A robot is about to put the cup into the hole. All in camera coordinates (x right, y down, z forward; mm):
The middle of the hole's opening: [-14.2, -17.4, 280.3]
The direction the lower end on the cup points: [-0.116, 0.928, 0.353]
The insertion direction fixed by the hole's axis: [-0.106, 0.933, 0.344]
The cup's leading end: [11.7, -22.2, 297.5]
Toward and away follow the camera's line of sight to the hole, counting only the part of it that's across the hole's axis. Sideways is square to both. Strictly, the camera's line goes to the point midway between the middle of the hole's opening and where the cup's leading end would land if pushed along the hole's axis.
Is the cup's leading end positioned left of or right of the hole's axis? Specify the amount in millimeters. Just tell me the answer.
right, 25.4 mm
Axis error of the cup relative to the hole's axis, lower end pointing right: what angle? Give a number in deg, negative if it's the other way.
-1
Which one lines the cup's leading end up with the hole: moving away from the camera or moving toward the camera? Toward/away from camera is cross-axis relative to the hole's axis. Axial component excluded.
toward
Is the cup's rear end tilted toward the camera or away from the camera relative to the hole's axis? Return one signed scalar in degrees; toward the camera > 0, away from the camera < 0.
+1
